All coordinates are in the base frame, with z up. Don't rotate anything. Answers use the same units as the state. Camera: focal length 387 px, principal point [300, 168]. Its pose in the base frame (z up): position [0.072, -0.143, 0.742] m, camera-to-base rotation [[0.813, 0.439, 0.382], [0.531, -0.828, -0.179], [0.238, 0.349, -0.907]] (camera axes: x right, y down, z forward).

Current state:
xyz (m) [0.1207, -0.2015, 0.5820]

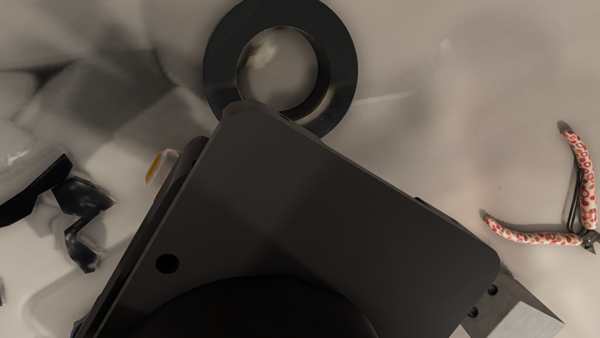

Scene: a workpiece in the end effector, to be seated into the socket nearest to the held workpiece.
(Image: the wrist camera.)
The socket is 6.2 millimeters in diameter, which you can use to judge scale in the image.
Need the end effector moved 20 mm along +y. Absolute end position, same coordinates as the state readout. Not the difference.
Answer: [0.1207, -0.1815, 0.5820]
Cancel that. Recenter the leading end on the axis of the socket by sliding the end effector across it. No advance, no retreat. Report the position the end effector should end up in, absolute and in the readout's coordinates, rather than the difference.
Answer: [0.1207, -0.2010, 0.5783]
